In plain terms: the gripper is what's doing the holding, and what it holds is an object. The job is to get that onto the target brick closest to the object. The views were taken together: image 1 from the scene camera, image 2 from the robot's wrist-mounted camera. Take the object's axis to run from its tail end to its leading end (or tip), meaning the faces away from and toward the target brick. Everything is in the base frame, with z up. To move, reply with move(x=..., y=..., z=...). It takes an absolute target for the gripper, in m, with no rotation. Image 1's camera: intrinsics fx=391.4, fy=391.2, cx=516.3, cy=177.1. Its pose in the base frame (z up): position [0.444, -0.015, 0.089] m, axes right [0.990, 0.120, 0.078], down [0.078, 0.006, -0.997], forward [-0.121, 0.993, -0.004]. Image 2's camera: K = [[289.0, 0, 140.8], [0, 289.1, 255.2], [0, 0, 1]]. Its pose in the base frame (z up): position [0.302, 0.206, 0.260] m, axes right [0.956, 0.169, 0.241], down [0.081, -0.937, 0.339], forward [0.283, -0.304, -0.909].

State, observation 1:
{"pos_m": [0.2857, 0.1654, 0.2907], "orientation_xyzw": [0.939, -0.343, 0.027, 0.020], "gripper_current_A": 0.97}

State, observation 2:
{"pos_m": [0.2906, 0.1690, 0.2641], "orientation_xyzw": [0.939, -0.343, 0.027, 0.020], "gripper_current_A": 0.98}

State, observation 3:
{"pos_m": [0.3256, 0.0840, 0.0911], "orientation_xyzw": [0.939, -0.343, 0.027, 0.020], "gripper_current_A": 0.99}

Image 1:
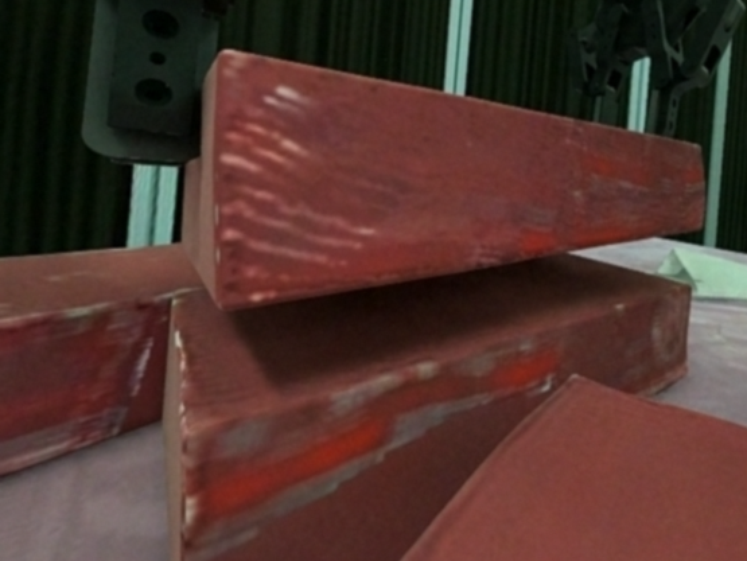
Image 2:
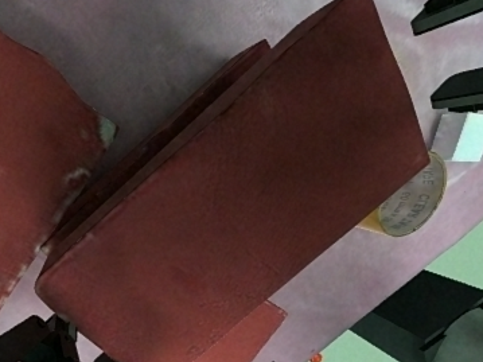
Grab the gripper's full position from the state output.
[0.3256, 0.0840, 0.0911]
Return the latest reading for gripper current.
0.99 A
